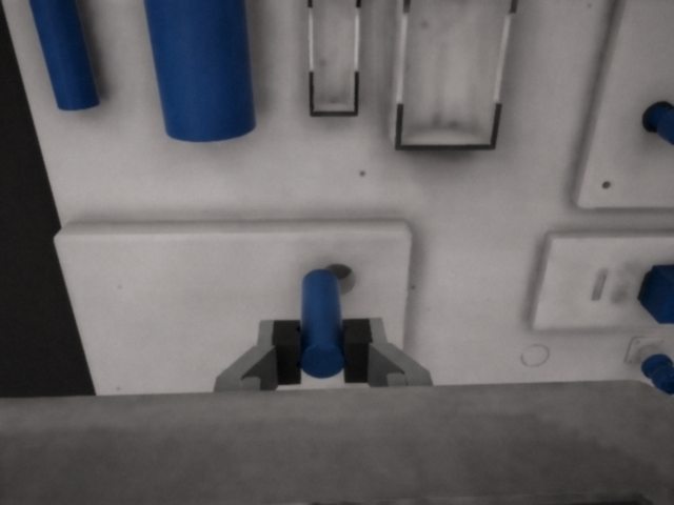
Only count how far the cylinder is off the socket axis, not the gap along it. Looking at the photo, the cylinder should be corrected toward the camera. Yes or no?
No
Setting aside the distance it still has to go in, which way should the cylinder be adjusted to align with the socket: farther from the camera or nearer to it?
Farther
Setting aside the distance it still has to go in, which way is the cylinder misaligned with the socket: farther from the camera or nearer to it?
Nearer
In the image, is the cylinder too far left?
Yes
